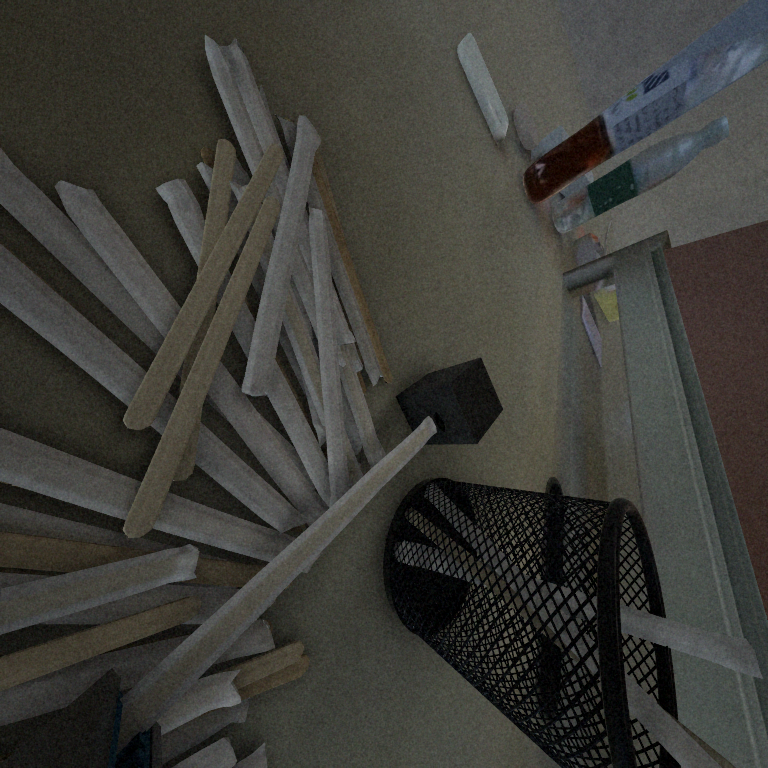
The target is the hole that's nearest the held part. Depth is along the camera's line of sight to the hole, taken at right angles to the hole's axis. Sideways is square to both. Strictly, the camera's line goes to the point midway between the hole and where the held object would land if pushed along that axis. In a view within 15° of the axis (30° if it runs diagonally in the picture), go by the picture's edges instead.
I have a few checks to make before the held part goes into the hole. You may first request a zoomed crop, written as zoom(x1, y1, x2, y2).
zoom(340, 370, 450, 480)
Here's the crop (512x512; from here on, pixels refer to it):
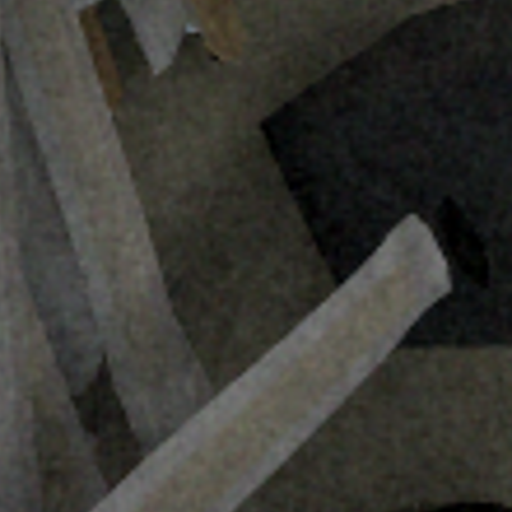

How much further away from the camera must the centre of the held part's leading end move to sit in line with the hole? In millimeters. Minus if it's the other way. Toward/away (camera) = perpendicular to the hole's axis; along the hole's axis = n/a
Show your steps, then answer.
Leading end at x=433, y=248, hole at x=463, y=242
Gap along the axis ≈ 7.4 mm
Pushed straight in, it lands at x=466, y=217
Its miss has a component of 19.1 px nearer to the camera
Scale that way ≈ 5.71 px/mm
Offset = 19.1 / 5.71 = 3.3 mm
Final answer: 3.3

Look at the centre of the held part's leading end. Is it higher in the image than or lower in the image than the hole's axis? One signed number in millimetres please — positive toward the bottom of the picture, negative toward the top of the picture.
-1.9
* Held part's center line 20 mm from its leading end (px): x=333, y=345
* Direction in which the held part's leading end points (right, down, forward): [0.66, -0.41, 0.63]
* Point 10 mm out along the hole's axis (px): x=419, y=285
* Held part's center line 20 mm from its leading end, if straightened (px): x=332, y=344
